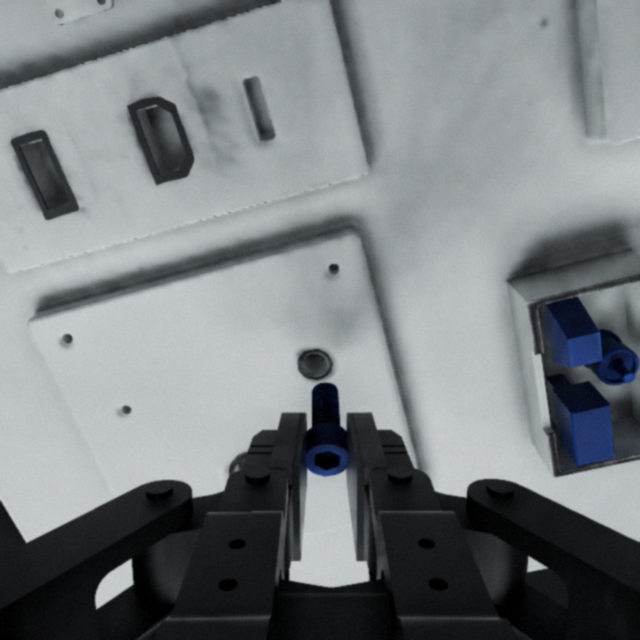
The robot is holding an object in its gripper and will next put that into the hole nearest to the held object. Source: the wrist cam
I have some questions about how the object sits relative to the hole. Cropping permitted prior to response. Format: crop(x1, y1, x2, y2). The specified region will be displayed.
crop(250, 310, 410, 470)
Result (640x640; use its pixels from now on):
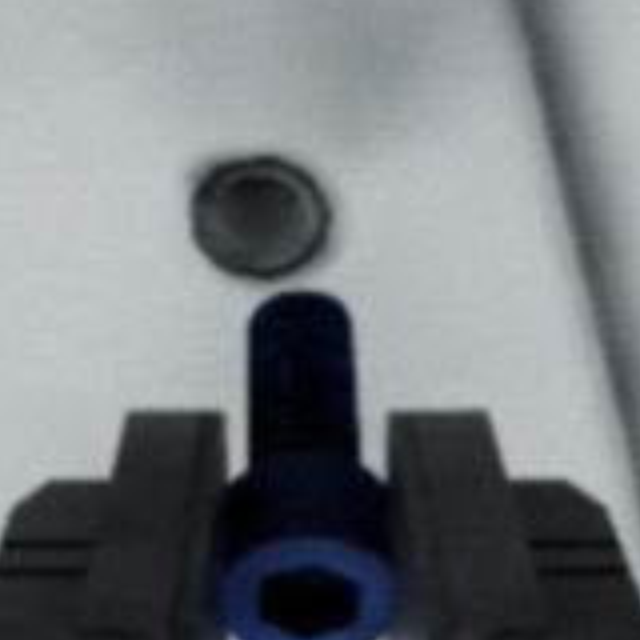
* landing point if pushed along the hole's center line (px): (299, 236)

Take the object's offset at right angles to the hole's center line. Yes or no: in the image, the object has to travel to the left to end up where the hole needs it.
Yes

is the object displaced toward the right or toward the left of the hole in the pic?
toward the right
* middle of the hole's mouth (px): (259, 218)
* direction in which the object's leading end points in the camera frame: [-0.02, -0.56, 0.83]

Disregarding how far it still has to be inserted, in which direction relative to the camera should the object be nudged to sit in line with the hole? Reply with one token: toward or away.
toward
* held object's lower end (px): (299, 325)
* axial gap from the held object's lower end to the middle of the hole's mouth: 1.49 cm

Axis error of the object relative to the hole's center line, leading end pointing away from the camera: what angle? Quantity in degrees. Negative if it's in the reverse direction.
-12
